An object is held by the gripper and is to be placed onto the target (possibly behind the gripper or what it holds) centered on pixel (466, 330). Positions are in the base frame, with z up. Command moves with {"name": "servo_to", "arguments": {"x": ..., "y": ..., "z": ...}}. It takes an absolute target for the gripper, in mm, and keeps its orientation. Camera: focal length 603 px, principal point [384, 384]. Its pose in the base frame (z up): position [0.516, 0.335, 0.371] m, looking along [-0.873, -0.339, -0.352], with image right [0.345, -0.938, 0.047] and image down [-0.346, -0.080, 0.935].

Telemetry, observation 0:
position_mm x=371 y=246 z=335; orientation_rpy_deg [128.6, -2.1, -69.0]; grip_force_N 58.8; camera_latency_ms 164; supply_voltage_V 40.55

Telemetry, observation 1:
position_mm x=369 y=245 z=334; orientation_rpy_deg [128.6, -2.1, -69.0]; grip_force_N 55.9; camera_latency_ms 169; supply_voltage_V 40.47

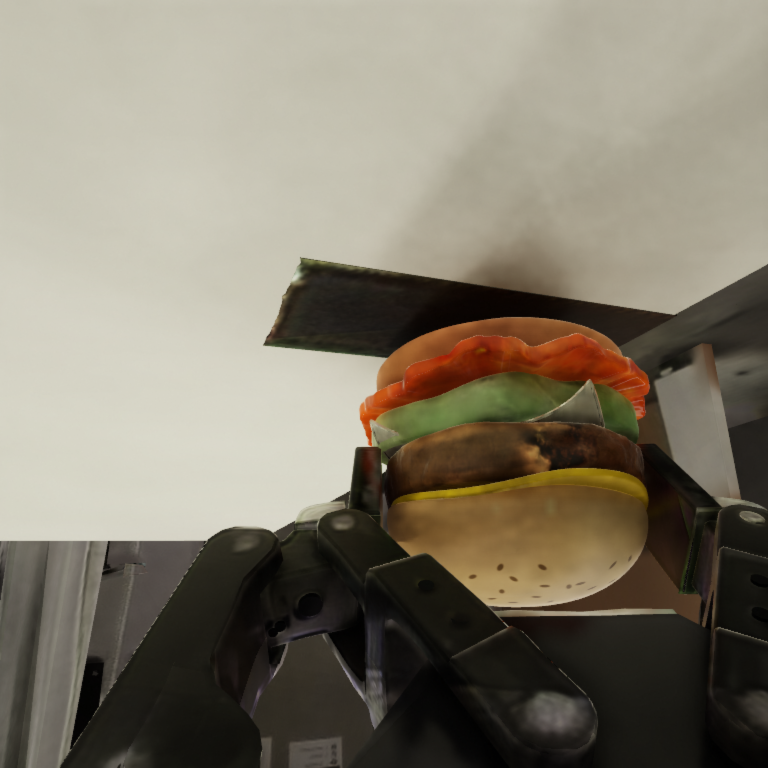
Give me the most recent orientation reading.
[128.6, -2.1, -69.0]

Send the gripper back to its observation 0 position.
{"name": "servo_to", "arguments": {"x": 371, "y": 246, "z": 335}}

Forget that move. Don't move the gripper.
{"name": "servo_to", "arguments": {"x": 369, "y": 245, "z": 334}}

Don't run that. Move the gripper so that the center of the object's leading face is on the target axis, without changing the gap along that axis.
{"name": "servo_to", "arguments": {"x": 366, "y": 250, "z": 334}}
